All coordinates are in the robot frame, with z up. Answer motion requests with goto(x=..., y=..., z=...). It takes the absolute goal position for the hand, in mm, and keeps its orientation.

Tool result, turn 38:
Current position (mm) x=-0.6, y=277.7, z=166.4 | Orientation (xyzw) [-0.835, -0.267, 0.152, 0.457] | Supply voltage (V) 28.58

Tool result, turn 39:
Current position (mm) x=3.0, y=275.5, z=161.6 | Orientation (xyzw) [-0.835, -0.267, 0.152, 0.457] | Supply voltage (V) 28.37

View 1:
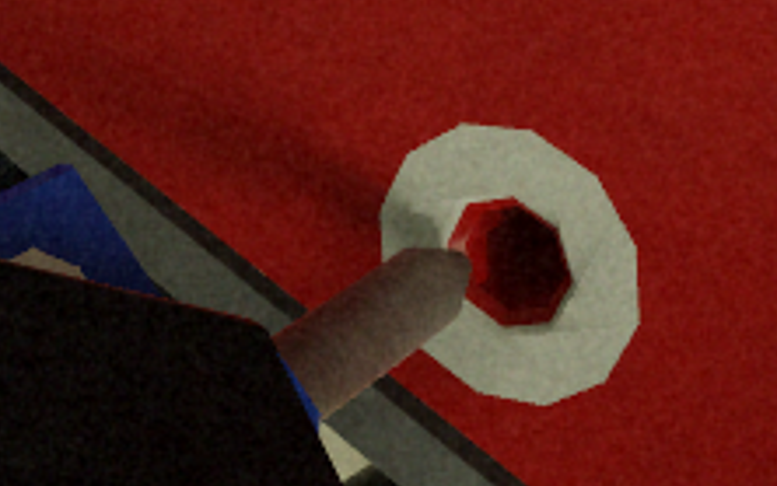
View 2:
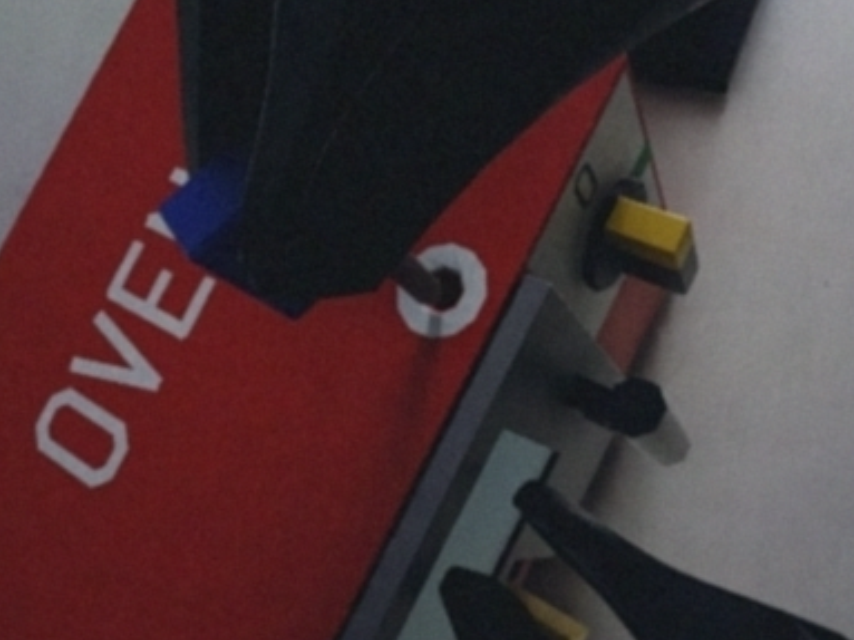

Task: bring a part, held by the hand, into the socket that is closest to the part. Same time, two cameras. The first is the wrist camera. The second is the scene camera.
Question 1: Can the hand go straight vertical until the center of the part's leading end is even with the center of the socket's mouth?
goto(x=3.0, y=275.5, z=160.0)

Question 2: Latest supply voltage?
28.37 V

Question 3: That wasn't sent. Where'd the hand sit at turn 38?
x=-0.6, y=277.7, z=166.4
